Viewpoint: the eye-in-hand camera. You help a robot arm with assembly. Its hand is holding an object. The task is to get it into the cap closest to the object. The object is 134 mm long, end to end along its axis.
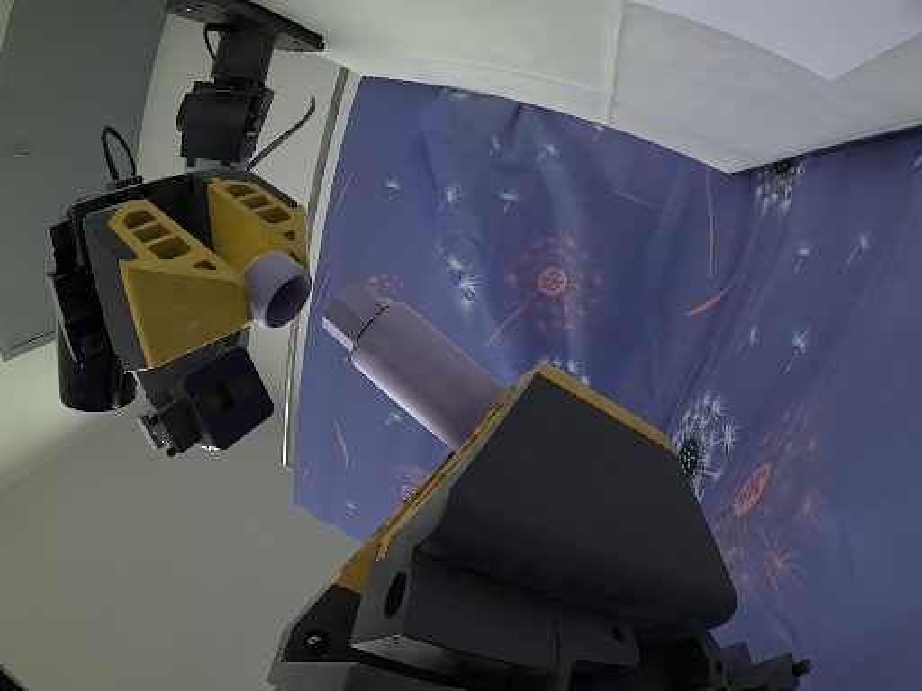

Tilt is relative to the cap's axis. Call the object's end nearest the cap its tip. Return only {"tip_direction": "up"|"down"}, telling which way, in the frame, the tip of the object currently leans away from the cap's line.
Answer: {"tip_direction": "up"}
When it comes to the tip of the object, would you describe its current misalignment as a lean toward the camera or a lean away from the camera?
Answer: Toward
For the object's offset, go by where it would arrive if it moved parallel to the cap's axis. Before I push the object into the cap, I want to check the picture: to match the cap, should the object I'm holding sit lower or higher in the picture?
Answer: lower
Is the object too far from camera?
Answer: No
